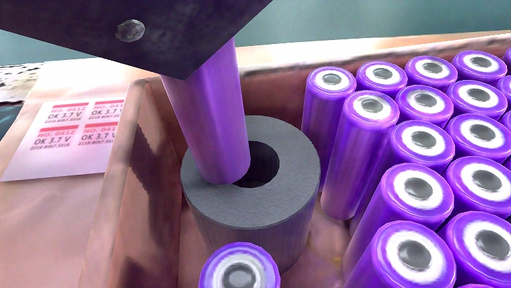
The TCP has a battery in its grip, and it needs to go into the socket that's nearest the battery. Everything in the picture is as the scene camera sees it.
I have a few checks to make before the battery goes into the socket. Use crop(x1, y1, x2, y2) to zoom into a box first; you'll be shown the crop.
crop(110, 60, 310, 260)
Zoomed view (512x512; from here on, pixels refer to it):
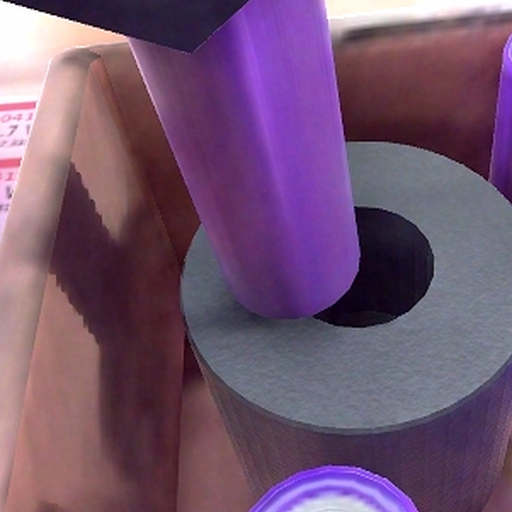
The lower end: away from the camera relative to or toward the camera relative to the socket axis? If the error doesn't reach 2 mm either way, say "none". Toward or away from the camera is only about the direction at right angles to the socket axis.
none
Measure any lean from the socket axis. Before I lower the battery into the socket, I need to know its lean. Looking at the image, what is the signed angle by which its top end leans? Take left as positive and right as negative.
2°
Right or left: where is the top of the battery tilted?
left
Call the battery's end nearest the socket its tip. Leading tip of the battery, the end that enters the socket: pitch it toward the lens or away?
Toward the lens
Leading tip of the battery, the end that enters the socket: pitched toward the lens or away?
Away
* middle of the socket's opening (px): (358, 263)
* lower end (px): (293, 264)
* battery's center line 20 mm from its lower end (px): (266, 165)
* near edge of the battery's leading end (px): (299, 323)
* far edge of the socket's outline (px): (349, 207)
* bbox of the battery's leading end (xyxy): [225, 210, 360, 323]
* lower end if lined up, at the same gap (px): (358, 253)
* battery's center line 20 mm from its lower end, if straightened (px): (273, 156)
